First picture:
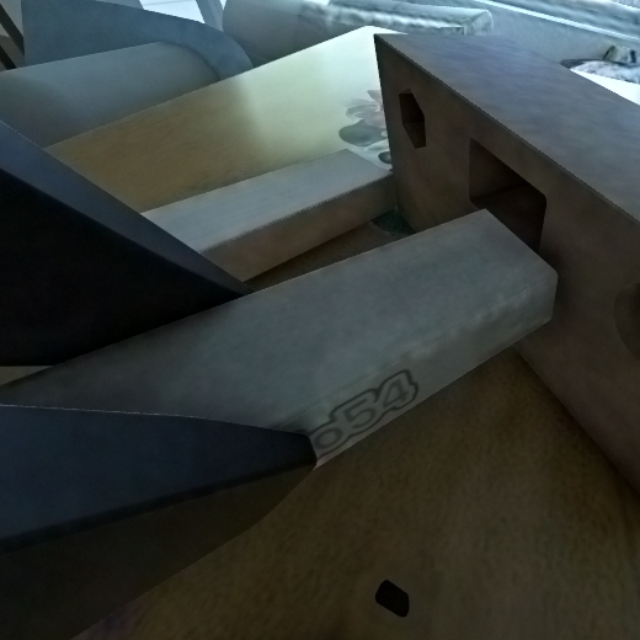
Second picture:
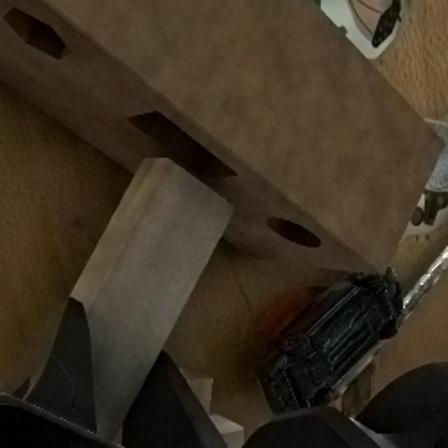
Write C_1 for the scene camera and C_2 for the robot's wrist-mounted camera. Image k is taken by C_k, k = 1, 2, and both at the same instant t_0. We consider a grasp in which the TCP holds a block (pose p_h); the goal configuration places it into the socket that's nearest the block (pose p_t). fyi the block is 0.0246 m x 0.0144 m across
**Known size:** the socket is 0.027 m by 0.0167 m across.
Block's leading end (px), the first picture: (517, 263)
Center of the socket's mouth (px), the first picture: (502, 198)
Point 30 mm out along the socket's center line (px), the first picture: (353, 242)
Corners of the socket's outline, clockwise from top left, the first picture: (469, 135), (547, 197), (536, 263), (469, 200)
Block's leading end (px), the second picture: (190, 182)
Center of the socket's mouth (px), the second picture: (182, 146)
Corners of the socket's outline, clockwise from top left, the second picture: (124, 118), (157, 110), (240, 175), (202, 177)
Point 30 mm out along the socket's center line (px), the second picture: (126, 254)
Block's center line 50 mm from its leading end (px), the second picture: (100, 350)
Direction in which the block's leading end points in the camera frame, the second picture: [0.47, -0.88, 0.05]
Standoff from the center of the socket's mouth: 3.1 mm
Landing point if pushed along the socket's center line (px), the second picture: (195, 172)
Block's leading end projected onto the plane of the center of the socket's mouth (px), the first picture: (529, 258)
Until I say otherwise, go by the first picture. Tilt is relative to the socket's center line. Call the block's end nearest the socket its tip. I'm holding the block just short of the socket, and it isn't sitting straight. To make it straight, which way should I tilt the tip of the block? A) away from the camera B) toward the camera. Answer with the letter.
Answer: A
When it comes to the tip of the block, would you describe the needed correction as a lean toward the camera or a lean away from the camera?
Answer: Away
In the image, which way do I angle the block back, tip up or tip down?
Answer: Tip down
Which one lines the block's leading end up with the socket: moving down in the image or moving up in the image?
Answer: Up
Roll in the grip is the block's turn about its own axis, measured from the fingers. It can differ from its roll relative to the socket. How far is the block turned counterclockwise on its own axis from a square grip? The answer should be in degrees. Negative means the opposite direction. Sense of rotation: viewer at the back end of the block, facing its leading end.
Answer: 0
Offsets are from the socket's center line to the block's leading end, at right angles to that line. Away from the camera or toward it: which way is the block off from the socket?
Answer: toward
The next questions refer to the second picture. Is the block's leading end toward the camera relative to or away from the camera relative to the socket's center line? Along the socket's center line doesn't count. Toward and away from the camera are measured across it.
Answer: Away
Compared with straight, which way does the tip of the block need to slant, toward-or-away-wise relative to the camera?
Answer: Away from the camera
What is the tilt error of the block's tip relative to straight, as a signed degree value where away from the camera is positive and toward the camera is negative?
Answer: -3°
